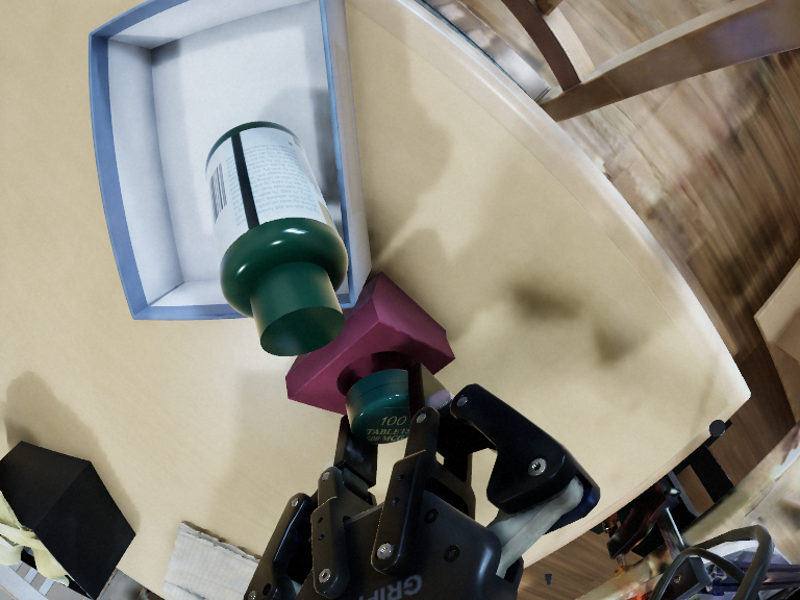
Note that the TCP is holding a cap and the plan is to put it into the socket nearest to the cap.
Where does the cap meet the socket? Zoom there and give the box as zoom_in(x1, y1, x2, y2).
zoom_in(310, 320, 440, 450)
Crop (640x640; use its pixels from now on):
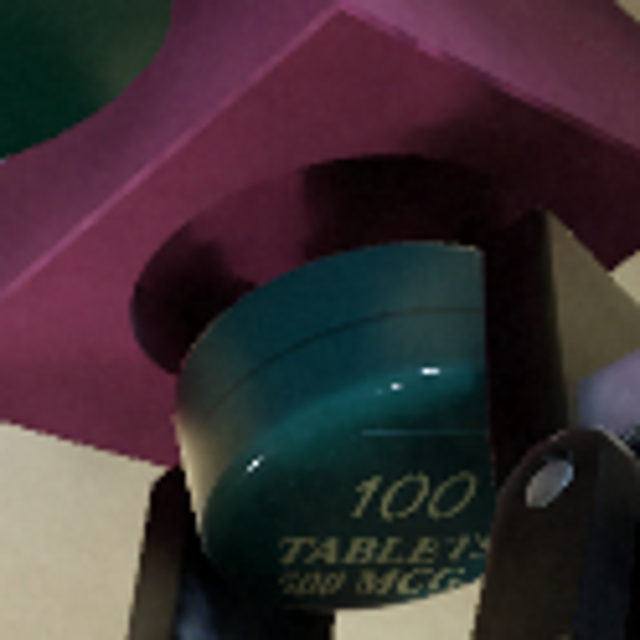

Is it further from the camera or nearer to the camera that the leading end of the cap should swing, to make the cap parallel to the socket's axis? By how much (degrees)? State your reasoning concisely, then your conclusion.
Leading end at [363, 368]
10 mm back along its center line: [389, 446]
If it were straight, that would be at [389, 451]
The difference has a component of 4.1 px nearer to the camera
At about 4.77 px/mm, that's 4.1 / 4.77 = 0.9 mm
Its rear end leans asin(0.9 / 10) = 5° that way, so its leading end points further from the camera
Answer: Nearer, 5°

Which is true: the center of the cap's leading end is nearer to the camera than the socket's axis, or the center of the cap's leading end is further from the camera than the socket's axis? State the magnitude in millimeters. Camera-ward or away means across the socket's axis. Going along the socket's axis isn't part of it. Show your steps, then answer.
Leading end at [363, 368], socket at [330, 283]
Gap along the axis ≈ 11.2 mm
Pushed straight in, it lands at [336, 280]
Its miss has a component of 1.3 px nearer to the camera
Scale that way ≈ 5.23 px/mm
Offset = 1.3 / 5.23 = 0.2 mm
Answer: Nearer, 0.2 mm
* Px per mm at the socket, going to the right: 9.6
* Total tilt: 5°
